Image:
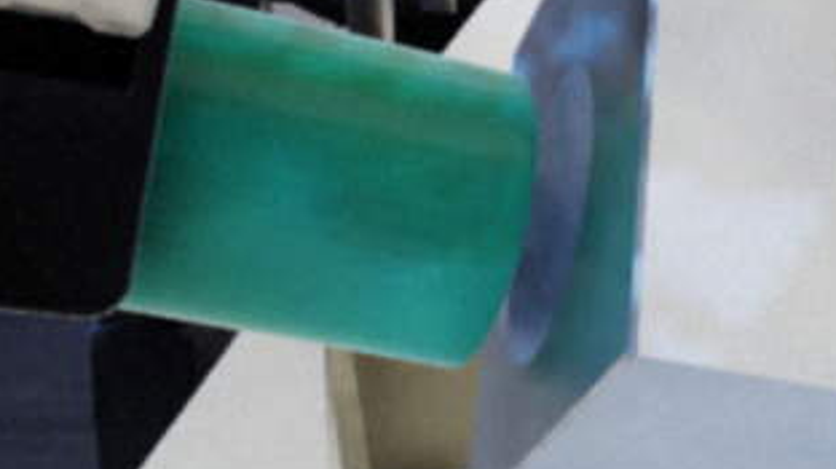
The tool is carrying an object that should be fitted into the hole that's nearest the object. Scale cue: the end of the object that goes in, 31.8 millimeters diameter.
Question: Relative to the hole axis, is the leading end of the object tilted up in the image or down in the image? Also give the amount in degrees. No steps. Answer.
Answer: down, 1°
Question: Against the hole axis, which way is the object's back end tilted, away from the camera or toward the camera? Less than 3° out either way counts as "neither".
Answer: toward
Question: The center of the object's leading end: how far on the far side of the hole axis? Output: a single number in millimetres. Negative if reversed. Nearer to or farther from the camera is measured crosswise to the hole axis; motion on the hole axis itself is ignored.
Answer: -1.0
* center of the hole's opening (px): (547, 213)
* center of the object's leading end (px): (487, 221)
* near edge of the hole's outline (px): (582, 219)
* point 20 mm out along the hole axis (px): (364, 178)
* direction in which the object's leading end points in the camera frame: [0.92, 0.21, 0.33]
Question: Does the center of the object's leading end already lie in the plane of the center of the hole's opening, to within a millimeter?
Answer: no
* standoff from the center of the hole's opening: 6.5 mm
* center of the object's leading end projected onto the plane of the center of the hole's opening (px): (546, 232)
